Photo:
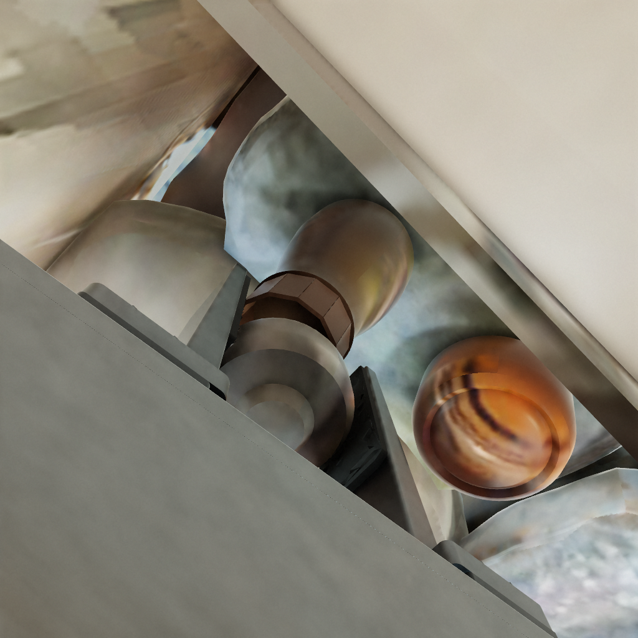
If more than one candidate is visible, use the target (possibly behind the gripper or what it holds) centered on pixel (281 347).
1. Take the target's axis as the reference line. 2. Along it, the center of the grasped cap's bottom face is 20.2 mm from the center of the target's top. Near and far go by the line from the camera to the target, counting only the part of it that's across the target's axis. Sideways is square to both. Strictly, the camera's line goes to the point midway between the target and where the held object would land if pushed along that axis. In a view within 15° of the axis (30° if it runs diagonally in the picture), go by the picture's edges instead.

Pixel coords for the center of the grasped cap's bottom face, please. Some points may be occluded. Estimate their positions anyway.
(274, 385)
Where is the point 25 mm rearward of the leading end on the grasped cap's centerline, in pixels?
(272, 427)
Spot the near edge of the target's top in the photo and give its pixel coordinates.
(312, 306)
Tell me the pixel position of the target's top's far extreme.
(252, 383)
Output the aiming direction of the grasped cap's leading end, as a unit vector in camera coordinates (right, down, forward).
[-0.05, -0.31, 0.95]
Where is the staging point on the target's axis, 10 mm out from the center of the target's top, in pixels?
(269, 361)
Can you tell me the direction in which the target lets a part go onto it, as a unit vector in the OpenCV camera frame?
[0.30, -0.39, 0.87]
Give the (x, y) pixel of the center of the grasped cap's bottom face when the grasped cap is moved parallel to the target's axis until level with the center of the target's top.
(298, 354)
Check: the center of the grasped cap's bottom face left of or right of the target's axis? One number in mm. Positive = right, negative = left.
5.6
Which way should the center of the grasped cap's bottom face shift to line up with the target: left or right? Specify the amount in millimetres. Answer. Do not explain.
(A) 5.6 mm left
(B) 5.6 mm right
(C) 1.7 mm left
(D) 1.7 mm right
A
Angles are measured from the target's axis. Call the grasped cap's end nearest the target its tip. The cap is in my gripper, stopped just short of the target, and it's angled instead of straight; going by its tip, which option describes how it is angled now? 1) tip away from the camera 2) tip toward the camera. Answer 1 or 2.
1
